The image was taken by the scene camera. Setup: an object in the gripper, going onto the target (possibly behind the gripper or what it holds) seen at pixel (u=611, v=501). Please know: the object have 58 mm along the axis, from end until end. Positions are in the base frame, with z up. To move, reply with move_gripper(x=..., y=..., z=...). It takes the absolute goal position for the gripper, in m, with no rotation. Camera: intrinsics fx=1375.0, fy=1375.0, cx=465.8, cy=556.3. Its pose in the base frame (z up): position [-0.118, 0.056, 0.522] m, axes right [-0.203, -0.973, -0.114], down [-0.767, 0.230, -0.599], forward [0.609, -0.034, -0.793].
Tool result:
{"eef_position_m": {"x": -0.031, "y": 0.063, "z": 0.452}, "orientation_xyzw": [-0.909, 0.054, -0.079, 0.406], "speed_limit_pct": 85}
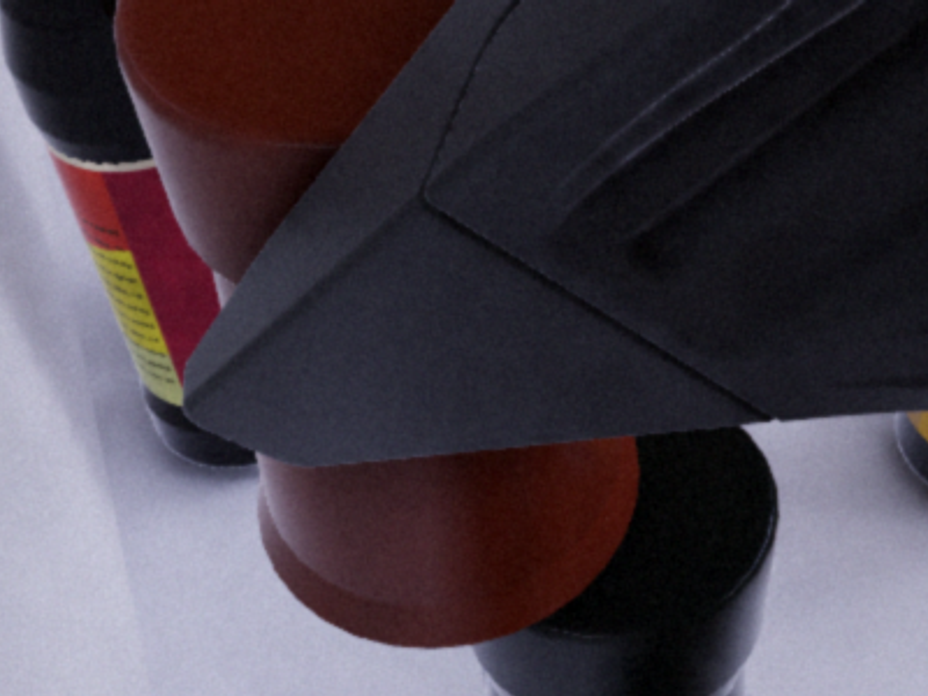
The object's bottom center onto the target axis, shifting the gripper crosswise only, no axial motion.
move_gripper(x=-0.036, y=0.047, z=0.452)

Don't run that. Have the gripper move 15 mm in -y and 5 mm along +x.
move_gripper(x=-0.026, y=0.048, z=0.452)
